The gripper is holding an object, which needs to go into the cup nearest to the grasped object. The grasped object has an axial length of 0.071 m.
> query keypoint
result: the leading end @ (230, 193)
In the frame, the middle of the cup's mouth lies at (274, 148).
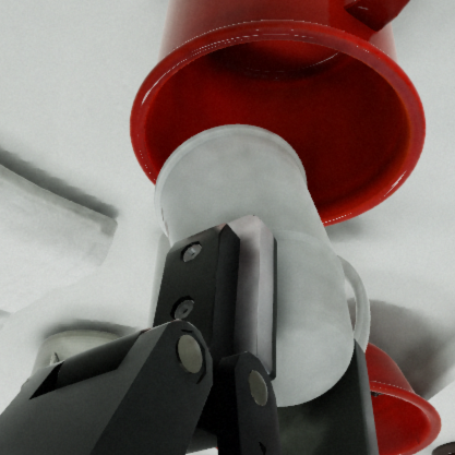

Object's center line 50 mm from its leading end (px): (270, 302)
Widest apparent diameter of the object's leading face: 153 px
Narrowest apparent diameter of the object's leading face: 129 px
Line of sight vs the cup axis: 46°
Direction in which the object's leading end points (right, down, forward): [-0.17, -0.50, 0.85]
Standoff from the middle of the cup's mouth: 18.6 mm
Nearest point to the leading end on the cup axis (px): (274, 194)
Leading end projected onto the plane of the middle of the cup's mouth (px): (233, 148)
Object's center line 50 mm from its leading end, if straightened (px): (221, 348)

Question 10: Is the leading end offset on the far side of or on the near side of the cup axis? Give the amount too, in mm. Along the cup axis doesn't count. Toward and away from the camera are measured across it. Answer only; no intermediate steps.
Far side, 0.3 mm

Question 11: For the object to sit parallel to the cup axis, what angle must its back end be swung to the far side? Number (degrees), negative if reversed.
+19

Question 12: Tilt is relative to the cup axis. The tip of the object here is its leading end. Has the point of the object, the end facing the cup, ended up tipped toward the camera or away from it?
Away from it

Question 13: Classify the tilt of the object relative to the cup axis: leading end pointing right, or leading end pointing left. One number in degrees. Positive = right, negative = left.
-13

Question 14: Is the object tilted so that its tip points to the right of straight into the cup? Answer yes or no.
no
